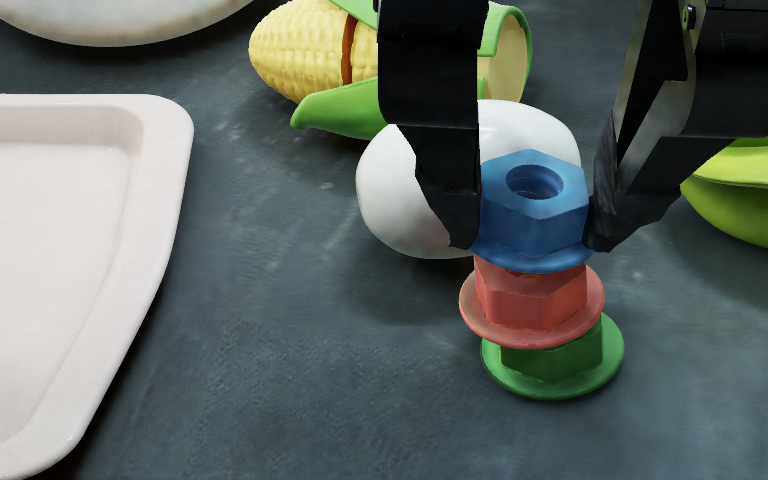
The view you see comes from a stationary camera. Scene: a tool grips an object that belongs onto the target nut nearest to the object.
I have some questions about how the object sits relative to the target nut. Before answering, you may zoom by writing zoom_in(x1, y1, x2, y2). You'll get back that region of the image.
zoom_in(390, 150, 610, 370)
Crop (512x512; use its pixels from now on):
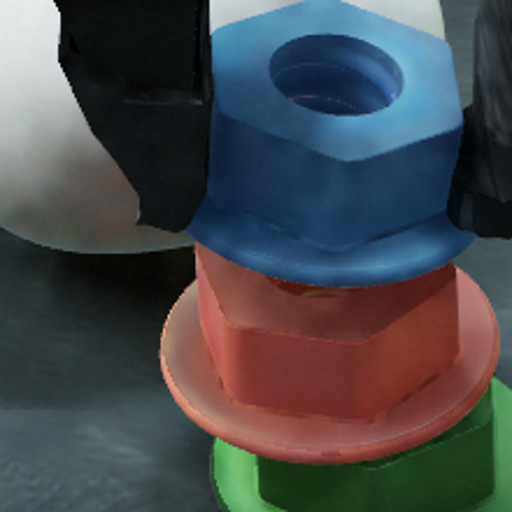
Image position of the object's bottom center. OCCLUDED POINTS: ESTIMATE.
(319, 180)
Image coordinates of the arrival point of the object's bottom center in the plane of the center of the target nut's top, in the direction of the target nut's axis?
(323, 244)
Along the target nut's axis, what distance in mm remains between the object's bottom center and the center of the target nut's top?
8.2 mm
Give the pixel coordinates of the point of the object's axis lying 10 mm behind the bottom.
(332, 100)
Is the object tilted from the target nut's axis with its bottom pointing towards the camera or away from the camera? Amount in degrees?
0.9° towards
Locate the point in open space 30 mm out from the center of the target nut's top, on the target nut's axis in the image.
(312, 14)
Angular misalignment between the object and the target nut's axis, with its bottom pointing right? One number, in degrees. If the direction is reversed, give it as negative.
-9.7
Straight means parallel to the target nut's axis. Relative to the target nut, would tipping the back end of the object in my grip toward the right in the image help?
No
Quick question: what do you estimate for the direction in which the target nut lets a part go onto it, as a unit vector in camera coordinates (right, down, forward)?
[0.09, 0.77, 0.63]
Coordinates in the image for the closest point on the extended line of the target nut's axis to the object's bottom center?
(322, 191)
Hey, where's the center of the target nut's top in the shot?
(325, 254)
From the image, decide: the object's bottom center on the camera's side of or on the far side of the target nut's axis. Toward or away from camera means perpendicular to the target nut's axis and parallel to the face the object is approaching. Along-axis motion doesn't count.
Far side
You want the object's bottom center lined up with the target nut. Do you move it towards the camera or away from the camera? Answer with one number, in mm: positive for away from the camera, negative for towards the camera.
-1.6
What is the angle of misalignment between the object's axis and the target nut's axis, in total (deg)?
9.7
